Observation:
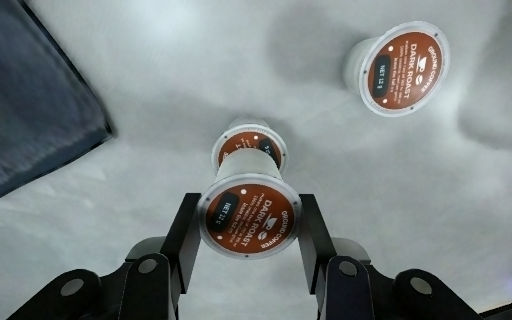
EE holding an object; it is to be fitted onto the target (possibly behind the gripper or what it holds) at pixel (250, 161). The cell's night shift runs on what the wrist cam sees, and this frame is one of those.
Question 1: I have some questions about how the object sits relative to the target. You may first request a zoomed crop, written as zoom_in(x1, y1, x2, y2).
zoom_in(180, 90, 330, 240)
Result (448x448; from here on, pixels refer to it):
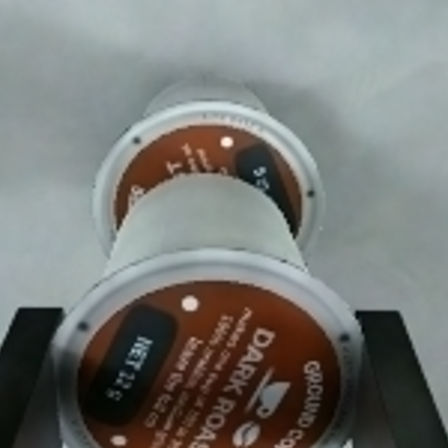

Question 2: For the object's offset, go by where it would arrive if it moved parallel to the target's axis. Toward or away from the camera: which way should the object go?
Toward the camera

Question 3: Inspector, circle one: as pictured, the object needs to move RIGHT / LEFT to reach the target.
Right

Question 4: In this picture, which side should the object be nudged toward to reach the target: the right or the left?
It should be nudged toward the right.

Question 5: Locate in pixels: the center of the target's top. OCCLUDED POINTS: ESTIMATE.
[209, 215]

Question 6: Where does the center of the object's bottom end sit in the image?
[204, 251]

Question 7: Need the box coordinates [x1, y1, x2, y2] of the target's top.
[108, 119, 309, 299]

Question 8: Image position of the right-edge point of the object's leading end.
[290, 248]

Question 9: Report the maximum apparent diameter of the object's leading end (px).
174

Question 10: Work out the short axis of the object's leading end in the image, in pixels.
152

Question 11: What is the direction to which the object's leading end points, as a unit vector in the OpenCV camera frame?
[-0.05, -0.43, 0.90]

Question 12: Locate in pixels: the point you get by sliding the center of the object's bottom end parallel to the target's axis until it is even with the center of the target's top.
[204, 239]

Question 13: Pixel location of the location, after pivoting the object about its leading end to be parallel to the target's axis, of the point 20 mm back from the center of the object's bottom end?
[205, 304]
